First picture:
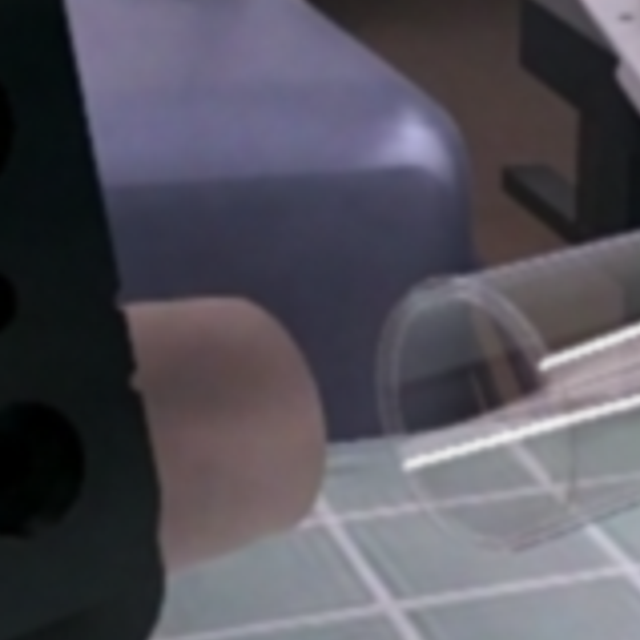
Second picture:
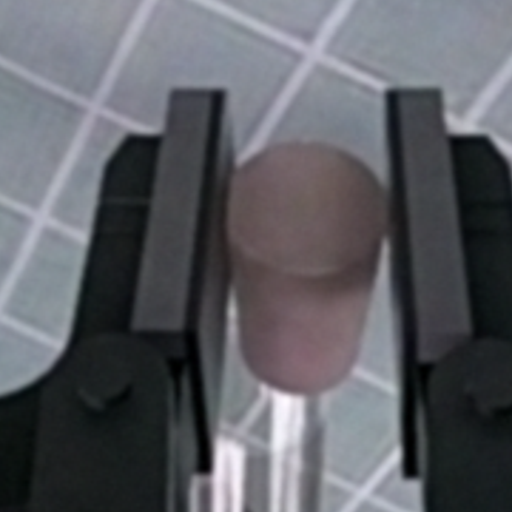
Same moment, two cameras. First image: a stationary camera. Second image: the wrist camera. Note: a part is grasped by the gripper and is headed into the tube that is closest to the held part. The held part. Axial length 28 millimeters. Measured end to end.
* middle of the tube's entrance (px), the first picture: (466,421)
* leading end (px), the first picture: (257,415)
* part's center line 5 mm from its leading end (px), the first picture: (190,430)
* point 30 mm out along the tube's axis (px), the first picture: (68,549)
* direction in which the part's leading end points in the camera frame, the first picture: [0.66, -0.25, 0.71]
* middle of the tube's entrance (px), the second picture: (260,384)
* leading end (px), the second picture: (299,343)
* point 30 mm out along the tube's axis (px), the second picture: (264,231)
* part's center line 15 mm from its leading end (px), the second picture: (302,270)
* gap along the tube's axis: 13.0 mm
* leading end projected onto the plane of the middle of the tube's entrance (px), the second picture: (295,407)
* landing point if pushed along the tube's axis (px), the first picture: (415,369)

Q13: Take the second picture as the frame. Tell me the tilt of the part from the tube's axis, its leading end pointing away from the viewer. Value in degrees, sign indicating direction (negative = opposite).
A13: 3

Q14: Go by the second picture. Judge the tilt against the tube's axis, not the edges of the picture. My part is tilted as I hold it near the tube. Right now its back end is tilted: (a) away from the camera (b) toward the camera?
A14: b

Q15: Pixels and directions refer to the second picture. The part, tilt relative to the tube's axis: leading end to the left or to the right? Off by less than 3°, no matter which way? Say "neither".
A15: neither

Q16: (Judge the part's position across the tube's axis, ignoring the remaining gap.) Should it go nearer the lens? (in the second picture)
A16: No

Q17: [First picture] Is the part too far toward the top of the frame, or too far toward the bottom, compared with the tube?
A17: Too far toward the top

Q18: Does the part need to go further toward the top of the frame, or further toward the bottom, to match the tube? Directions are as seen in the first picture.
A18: Further toward the bottom
